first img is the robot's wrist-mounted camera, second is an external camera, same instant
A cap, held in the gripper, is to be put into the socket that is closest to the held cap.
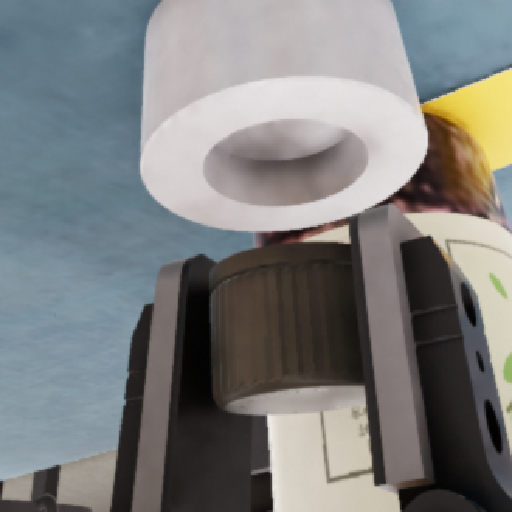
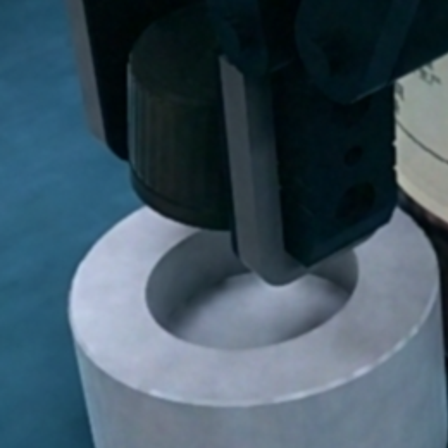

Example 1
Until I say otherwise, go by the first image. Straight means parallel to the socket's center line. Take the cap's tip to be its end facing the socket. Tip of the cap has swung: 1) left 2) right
2
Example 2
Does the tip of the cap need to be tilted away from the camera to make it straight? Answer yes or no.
yes
